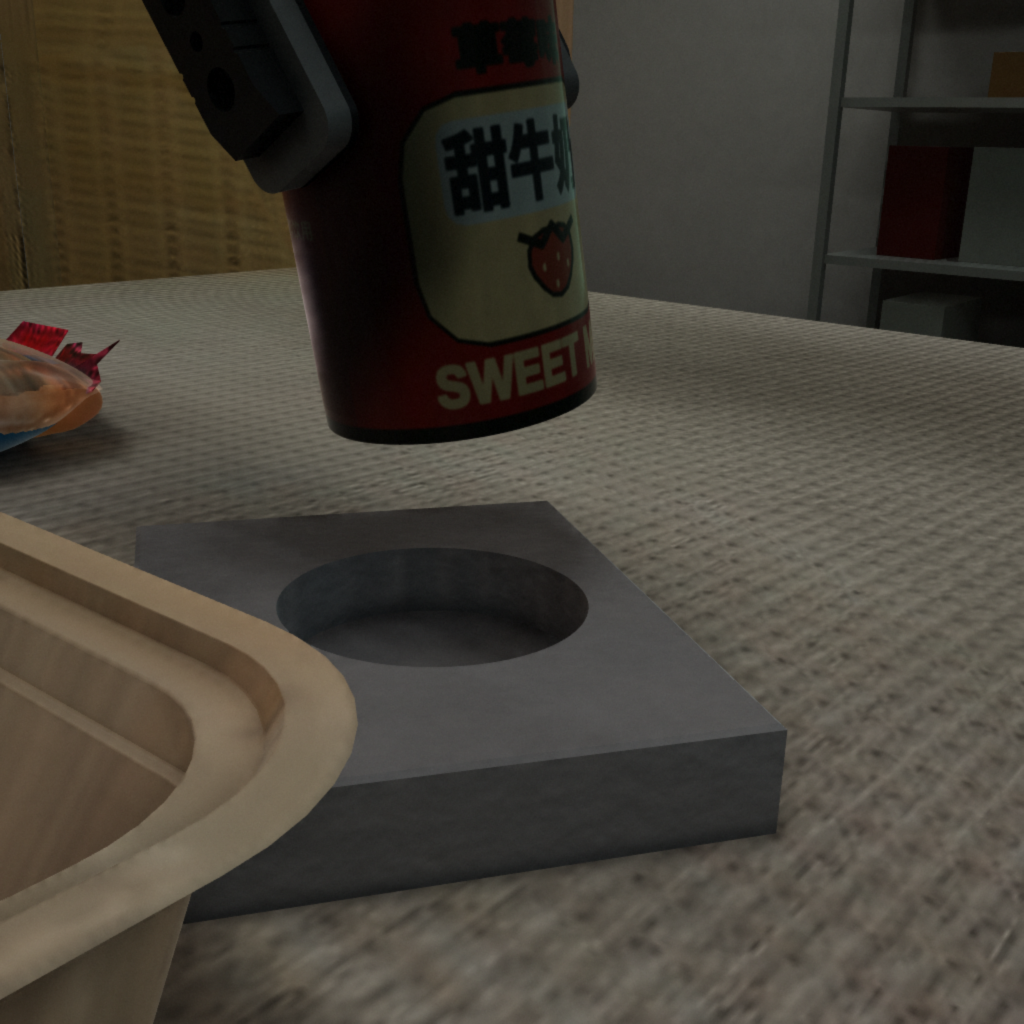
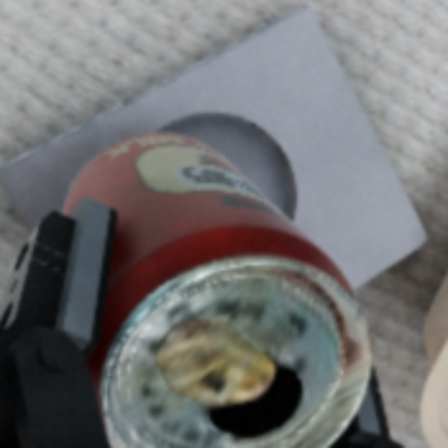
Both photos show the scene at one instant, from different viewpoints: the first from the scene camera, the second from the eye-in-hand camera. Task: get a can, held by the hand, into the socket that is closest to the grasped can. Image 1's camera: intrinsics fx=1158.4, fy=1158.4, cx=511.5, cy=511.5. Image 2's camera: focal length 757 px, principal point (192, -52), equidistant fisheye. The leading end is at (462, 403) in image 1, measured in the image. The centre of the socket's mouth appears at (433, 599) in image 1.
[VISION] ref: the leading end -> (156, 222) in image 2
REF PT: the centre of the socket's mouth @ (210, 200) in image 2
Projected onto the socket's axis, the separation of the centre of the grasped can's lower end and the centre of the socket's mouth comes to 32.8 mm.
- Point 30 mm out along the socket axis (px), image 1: (434, 442)
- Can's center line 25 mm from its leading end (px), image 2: (173, 255)
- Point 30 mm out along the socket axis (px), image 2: (228, 218)
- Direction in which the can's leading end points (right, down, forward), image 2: [-0.21, 0.01, 0.98]
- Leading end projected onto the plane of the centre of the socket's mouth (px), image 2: (146, 202)
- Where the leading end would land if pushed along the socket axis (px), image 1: (460, 562)
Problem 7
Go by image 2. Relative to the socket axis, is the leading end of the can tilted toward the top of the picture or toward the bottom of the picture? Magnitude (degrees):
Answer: Up, 8°
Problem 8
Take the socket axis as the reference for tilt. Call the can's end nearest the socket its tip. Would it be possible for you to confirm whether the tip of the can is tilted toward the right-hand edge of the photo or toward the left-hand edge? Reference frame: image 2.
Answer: It is tilted toward the left-hand edge.
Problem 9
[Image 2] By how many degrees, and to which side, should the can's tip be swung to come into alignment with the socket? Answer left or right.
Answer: 4 degrees, right
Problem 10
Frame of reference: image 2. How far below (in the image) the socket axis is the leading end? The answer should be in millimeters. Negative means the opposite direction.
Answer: 0.1
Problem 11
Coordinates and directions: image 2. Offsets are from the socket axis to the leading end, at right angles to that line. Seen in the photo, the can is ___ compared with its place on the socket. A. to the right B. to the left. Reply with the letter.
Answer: B
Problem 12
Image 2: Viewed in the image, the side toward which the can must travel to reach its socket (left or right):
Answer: Right
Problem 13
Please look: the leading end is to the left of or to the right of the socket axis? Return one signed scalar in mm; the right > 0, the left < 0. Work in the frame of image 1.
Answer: 5.1
